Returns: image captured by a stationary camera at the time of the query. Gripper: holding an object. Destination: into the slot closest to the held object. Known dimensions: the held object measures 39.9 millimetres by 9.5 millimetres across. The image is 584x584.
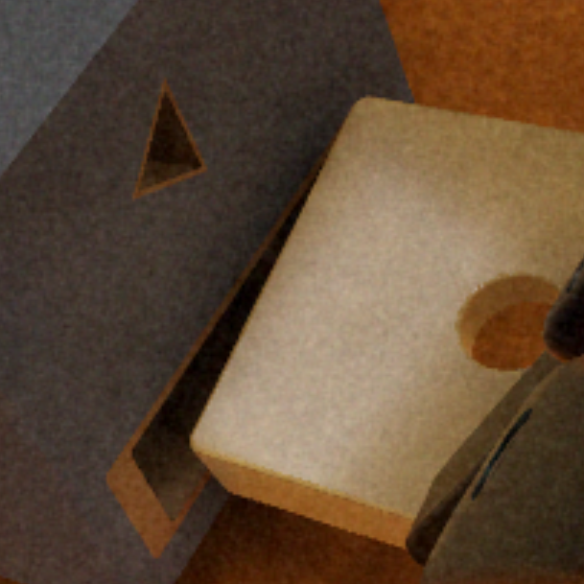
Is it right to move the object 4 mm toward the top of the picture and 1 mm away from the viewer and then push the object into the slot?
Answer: Not yet. That move goes the wrong way. Tilt the object's rear end 4 deg toward the top of the picture and 5 deg toward the viewer, pivoting on its leading end. Roll it 12 deg clockwise, as seen from its rear end. Shift the object 4 mm toward the bottom of the picture and 1 mm away from the viewer. Then slide it straight in.
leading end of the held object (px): (288, 289)
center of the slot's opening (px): (256, 329)
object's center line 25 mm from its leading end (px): (530, 349)
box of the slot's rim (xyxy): [129, 145, 365, 523]
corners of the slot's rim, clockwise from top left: (335, 145), (365, 221), (172, 523), (129, 453)
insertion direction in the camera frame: [-0.77, -0.19, 0.61]
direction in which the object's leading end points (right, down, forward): [-0.81, -0.26, 0.53]
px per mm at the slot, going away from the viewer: 5.6
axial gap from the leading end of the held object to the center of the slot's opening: 4 mm
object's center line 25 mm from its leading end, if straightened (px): (524, 328)
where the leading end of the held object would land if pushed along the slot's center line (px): (257, 284)
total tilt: 6 deg
